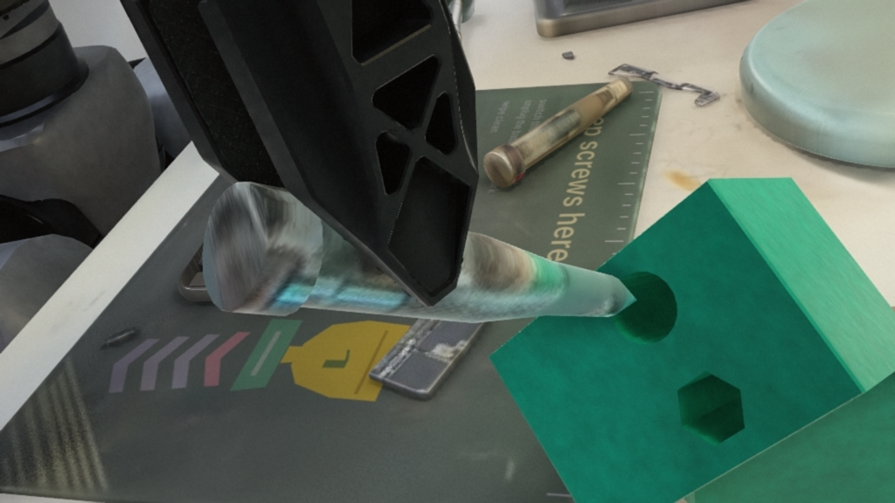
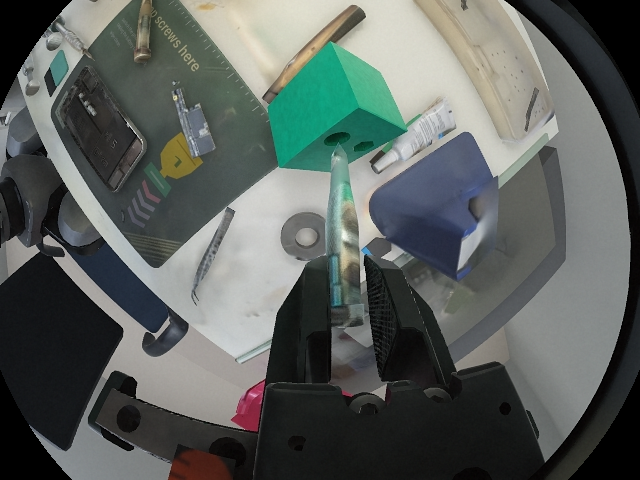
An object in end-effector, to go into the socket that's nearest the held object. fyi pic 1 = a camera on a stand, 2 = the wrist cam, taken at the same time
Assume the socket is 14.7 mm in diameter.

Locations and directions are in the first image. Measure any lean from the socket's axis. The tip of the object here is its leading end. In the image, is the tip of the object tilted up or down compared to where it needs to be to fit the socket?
down
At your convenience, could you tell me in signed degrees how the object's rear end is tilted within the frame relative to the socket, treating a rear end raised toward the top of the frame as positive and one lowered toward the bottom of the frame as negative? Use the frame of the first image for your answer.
+13°
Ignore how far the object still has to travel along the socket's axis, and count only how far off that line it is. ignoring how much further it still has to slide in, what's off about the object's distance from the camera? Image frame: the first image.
it's too close
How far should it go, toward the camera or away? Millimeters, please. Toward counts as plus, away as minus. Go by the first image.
-1 mm
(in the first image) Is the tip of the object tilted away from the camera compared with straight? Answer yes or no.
no
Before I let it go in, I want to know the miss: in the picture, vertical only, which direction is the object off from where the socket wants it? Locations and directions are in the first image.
Up
